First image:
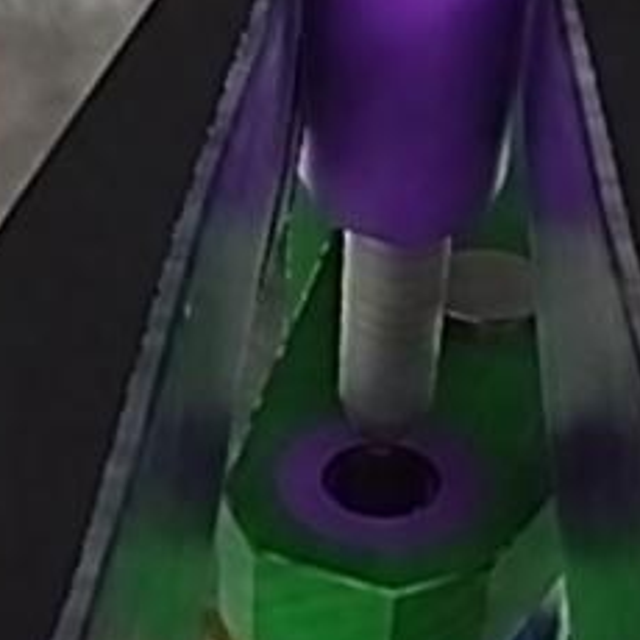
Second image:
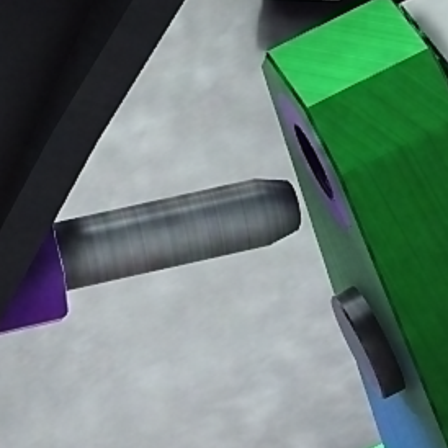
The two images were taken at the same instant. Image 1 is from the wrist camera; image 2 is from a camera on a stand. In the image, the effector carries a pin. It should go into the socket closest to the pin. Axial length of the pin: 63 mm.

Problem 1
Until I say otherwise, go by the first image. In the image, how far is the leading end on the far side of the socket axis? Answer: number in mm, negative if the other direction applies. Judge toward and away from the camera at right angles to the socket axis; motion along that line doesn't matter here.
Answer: +3.6
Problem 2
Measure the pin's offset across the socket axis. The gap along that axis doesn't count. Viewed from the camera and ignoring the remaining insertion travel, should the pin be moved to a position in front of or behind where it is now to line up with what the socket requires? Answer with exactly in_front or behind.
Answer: in_front
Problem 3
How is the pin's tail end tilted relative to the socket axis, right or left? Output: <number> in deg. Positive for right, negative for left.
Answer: +1
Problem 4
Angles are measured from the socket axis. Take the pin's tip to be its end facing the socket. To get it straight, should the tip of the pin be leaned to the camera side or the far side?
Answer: Lean it 16° to the camera side.
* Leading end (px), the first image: [384, 417]
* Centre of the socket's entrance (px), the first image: [381, 480]
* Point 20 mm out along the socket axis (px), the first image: [392, 288]
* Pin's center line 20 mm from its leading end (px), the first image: [396, 262]
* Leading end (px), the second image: [294, 204]
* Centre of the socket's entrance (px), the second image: [314, 161]
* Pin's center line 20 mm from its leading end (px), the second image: [128, 241]
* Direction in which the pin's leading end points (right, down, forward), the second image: [0.97, -0.21, 0.14]
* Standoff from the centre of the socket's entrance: 4.3 mm
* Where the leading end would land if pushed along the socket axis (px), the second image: [326, 187]
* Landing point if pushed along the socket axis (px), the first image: [381, 455]
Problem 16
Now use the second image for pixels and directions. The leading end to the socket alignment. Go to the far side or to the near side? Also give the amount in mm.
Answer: 1.3 mm to the near side
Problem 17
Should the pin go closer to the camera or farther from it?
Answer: Closer
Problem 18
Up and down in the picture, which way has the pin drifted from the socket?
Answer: Down
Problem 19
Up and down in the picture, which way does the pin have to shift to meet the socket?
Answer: Up
